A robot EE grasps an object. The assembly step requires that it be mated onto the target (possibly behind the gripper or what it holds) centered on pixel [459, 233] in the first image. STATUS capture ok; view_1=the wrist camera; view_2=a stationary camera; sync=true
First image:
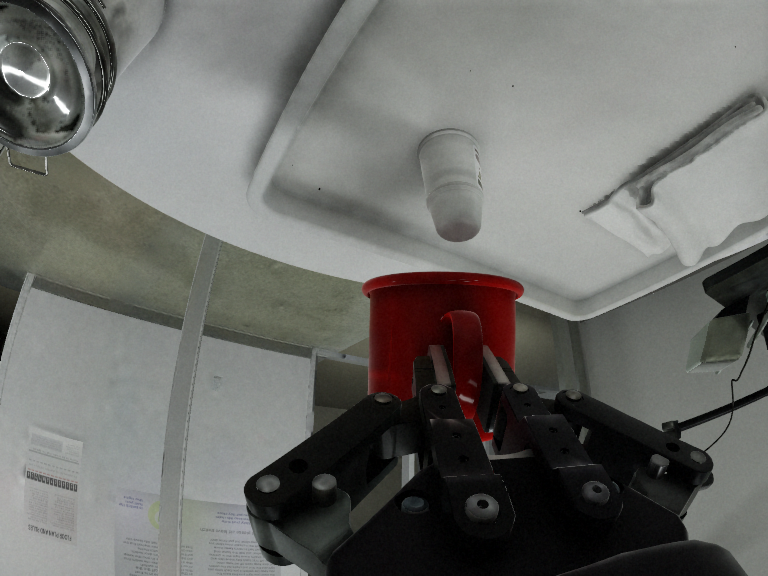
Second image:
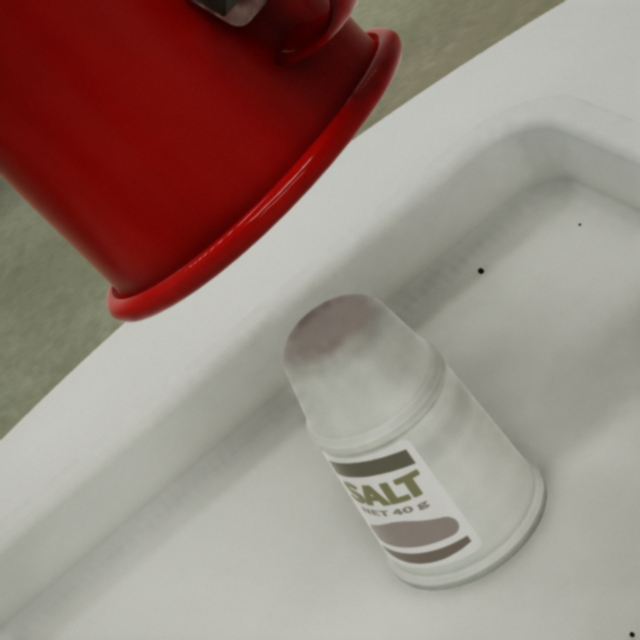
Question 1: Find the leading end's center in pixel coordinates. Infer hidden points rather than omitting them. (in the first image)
(442, 286)
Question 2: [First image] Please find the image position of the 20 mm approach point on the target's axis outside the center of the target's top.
(462, 261)
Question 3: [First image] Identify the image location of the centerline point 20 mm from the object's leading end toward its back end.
(442, 322)
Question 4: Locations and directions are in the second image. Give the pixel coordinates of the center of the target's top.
(325, 324)
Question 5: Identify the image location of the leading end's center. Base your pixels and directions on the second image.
(261, 181)
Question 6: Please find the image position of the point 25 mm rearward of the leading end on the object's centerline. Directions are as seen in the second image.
(185, 105)
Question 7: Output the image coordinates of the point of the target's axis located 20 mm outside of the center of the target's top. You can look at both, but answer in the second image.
(282, 263)
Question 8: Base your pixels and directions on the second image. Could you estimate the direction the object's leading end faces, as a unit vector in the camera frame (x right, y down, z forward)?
[0.68, 0.68, 0.27]
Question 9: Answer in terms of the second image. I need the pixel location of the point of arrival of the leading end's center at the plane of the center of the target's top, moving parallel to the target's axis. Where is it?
(336, 291)
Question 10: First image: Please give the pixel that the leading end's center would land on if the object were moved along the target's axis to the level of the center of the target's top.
(439, 235)
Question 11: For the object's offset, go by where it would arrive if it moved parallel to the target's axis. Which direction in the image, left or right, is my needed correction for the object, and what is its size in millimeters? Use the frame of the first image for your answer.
Right, 12.3 mm
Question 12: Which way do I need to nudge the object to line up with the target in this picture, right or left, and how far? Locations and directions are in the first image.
Right, 12.3 mm
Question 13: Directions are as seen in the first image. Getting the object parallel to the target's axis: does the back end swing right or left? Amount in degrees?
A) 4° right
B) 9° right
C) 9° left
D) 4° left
A
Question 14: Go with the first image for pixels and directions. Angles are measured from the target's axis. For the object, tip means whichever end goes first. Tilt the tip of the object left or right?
Left
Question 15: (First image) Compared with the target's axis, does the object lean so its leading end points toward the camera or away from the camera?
toward
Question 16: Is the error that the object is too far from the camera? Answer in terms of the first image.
Yes
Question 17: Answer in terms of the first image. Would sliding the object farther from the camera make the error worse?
Yes
